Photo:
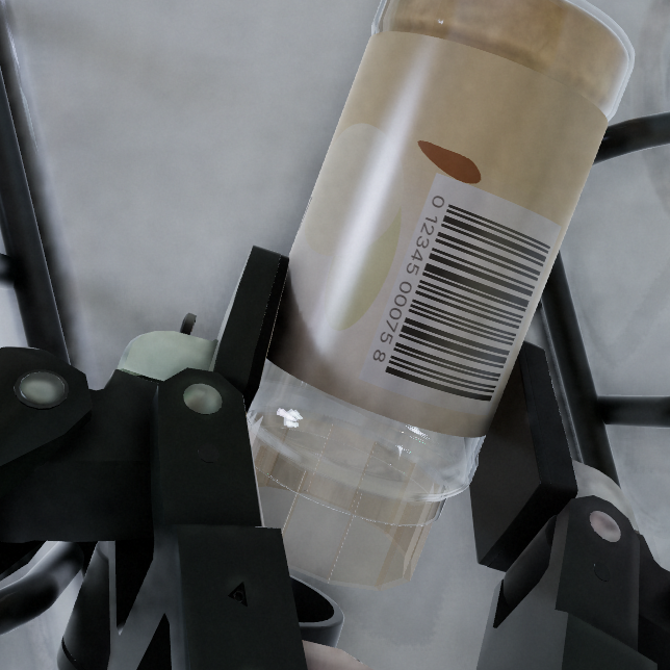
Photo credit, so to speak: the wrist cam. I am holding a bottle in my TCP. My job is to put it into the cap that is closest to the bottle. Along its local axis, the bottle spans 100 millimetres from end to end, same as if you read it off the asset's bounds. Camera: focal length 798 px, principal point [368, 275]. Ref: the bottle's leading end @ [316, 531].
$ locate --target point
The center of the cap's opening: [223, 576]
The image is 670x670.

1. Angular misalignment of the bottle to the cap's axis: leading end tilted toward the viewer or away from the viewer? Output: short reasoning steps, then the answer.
If it were straight, the bottle would be seen about 82° from end-on
It's seen about 69° from end-on
Its rear end leans 82 - 69 = 13° toward the viewer, so its leading end points away from the viewer
So: Away

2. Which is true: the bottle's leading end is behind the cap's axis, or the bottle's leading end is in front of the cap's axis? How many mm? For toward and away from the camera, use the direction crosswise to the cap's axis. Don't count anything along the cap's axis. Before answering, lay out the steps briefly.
Leading end at [316, 531], cap at [223, 576]
Gap along the axis ≈ 10.6 mm
Pushed straight in, it lands at [297, 590]
Its miss has a component of 9.1 px away from the viewer
Scale that way ≈ 1.27 px/mm
Offset = 9.1 / 1.27 = 7.2 mm
So: 7.2 mm behind

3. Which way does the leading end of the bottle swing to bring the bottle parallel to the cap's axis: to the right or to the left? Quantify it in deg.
3° right
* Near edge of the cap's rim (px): [207, 604]
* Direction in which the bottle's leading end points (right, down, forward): [-0.35, 0.93, 0.05]
